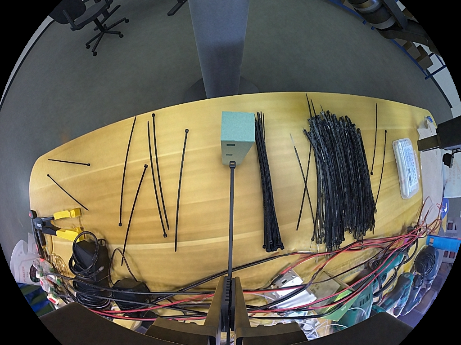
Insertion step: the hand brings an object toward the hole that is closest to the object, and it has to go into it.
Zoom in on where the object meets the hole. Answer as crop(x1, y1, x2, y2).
crop(190, 130, 290, 230)
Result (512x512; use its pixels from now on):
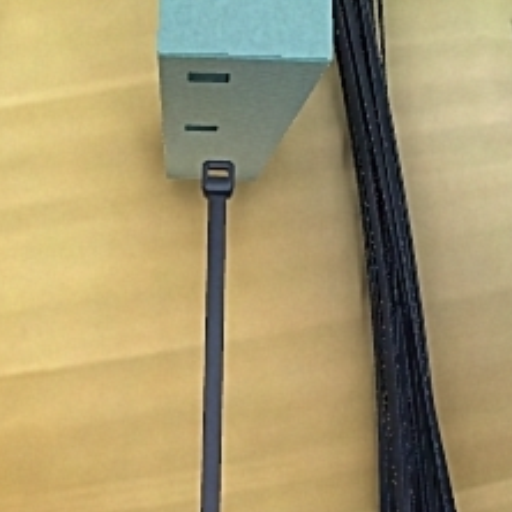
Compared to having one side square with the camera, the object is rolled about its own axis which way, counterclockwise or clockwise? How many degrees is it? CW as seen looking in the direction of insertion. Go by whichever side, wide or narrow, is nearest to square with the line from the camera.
Unclear from this view: somewhere between 20.0° clockwise and 14.0° counterclockwise. I'd look again from closer, or from another side.
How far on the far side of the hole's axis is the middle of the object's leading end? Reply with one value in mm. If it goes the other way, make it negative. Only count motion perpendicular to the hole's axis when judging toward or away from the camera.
-4
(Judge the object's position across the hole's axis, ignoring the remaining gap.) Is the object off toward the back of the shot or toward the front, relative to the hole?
Toward the front
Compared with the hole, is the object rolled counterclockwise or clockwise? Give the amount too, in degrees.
Hard to tell from this view: probably between 19.0° clockwise and 15.0° counterclockwise. I'd look again from closer, or from another side.
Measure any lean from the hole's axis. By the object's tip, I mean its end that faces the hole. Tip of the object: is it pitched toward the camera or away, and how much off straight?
Away, 12.3°
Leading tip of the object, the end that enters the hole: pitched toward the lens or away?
Away
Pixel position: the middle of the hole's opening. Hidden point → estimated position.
[208, 77]
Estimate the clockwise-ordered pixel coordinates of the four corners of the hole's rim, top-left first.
[187, 72], [230, 73], [228, 83], [187, 81]
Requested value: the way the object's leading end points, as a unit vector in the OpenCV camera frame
[0.02, -0.95, 0.32]
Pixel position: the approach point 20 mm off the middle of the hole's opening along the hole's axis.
[205, 195]
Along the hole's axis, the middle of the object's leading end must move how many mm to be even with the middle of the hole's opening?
15 mm
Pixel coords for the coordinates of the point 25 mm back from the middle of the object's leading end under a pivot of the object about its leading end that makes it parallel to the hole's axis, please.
[214, 320]
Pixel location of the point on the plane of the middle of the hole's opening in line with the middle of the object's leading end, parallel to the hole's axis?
[220, 72]
